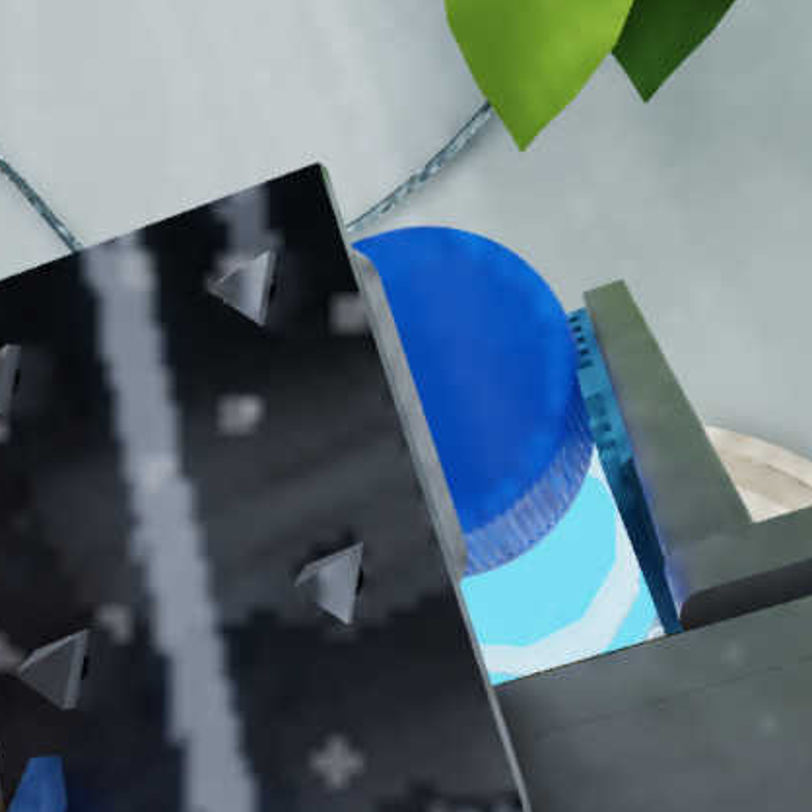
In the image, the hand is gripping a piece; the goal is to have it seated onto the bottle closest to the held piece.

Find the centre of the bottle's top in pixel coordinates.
x=500, y=526
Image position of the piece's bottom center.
x=443, y=425
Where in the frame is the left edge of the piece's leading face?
x=300, y=440
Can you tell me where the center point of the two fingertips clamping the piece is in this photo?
x=449, y=422
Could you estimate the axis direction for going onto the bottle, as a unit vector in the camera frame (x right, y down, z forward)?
[0.31, 0.50, 0.81]
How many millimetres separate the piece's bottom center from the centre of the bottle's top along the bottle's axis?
21 mm
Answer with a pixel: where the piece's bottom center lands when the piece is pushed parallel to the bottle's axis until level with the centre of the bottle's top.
x=478, y=470
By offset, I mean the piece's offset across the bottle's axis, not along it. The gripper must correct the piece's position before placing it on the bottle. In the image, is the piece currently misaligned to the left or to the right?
To the left
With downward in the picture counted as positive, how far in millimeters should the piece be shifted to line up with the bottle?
+8 mm
